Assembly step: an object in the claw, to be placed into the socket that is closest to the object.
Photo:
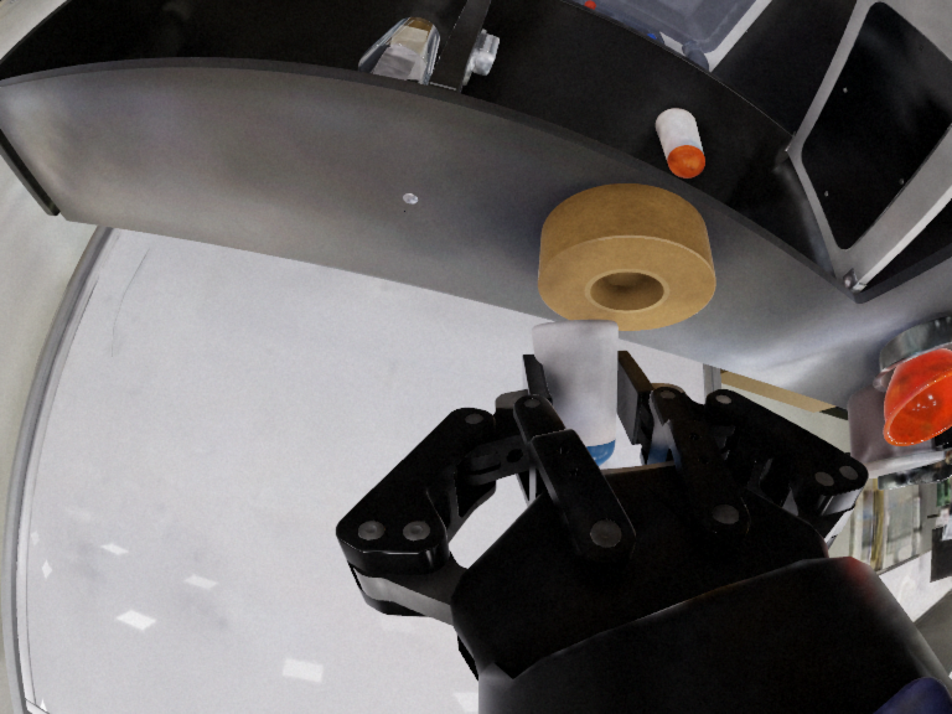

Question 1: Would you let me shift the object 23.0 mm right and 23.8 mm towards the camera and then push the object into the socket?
No. That move goes the wrong way. Swing the object's rear end 4.7° left and 21.9° towards the camera, pivoting on its leading end. Move the object 23.0 mm right and 23.8 mm away from the camera. Then push it straight in.
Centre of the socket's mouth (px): (627, 292)
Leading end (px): (574, 323)
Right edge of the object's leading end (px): (617, 320)
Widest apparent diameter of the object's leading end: 85 px
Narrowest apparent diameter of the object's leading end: 7 px
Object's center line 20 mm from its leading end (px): (577, 374)
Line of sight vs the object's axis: 85.3°
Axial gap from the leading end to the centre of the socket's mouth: 28.4 mm
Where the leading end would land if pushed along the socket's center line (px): (576, 263)
